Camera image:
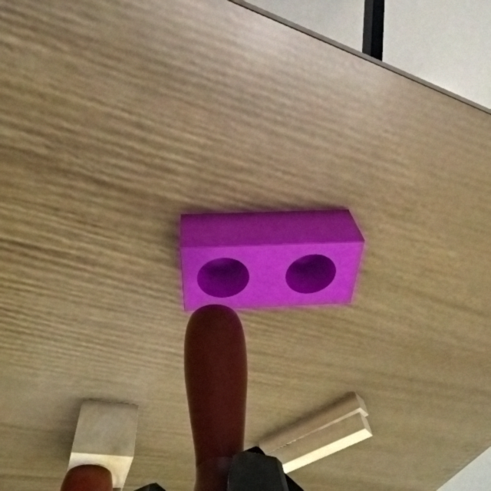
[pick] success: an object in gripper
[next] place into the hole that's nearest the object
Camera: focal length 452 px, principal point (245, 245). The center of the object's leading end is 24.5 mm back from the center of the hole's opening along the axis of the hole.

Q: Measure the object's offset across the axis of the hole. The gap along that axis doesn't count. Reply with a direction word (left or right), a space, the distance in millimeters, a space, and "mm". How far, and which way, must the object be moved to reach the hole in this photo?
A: right 4.3 mm

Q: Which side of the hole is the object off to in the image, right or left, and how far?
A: Left, 4.3 mm

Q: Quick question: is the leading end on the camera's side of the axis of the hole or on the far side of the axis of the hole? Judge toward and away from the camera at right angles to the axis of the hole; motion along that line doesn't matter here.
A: camera's side

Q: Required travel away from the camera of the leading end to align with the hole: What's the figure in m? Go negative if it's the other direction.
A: 0.0030

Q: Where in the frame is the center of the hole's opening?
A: (223, 278)

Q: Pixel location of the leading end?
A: (214, 321)

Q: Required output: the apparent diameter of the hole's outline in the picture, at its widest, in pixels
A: 52

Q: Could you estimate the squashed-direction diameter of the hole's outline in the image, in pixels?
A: 39

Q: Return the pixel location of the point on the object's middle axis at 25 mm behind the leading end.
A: (216, 385)

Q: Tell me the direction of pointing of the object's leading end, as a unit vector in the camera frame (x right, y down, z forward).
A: [-0.09, -0.58, 0.81]

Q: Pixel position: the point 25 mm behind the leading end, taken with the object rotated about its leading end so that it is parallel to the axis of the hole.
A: (217, 386)

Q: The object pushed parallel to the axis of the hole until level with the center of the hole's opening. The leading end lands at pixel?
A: (211, 273)

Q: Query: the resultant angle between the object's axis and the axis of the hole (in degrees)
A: 1
